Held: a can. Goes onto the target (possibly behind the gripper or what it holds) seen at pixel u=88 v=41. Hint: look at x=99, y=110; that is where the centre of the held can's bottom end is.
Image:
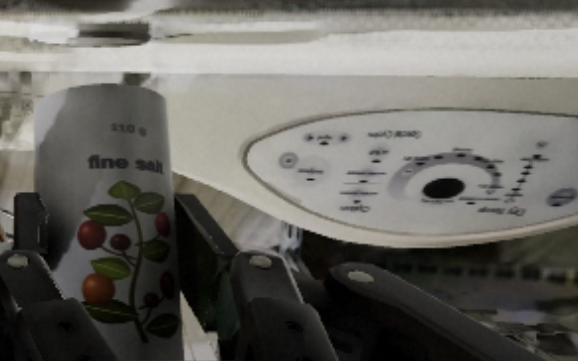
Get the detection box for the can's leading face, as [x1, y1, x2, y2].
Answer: [33, 83, 167, 131]
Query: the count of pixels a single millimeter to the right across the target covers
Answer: 3.1
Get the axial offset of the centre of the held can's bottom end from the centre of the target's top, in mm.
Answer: 21.7
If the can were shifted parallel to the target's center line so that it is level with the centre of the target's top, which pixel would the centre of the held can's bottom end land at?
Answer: x=102, y=37
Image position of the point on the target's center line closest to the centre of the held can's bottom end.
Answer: x=86, y=108
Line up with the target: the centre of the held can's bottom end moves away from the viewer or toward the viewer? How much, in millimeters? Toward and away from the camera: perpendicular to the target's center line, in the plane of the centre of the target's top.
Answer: Can't tell exactly from this view: probably between 4.0 mm toward and 26.0 mm away. I'd look again from closer, or from another side.
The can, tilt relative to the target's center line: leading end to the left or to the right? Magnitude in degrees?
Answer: 4° left
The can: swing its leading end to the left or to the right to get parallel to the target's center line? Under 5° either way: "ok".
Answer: ok
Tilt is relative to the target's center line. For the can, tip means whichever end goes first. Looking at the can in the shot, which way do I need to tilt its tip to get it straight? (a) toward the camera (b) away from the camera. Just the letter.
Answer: a
